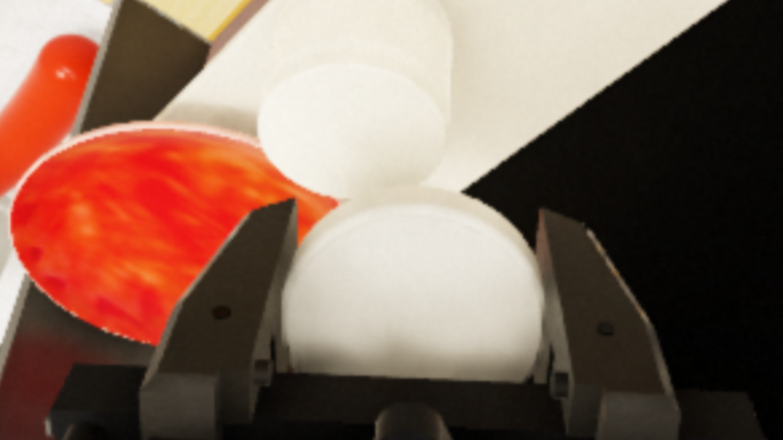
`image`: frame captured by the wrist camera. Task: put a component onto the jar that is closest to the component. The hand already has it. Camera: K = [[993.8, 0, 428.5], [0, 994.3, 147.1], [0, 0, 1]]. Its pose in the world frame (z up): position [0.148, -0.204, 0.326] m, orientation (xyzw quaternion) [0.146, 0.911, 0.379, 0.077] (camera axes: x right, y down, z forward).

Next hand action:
Swing the component's back end 23 degrees farther from the camera, pivoting on its leading end. Move the component 1.4 cm left and 0.4 cm farther from the camera. Then guide it straight on.
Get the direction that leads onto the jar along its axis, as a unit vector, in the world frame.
[0.00, 0.00, -1.00]
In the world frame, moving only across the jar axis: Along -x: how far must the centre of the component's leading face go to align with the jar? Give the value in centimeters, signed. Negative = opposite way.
-1.4
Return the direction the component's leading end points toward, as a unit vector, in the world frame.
[0.15, 0.37, -0.92]
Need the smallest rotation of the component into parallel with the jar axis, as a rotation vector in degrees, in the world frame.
[-22, 9, 0]
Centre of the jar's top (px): (352, 137)
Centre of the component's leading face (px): (414, 301)
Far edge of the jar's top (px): (349, 201)
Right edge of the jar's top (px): (448, 145)
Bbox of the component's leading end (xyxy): [285, 184, 543, 408]
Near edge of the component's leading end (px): (427, 184)
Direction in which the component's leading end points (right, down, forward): [0.01, -0.38, 0.93]
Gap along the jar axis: 4.2 cm
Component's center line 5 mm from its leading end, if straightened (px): (413, 325)
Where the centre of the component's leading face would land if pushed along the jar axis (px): (422, 131)
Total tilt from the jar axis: 23 degrees
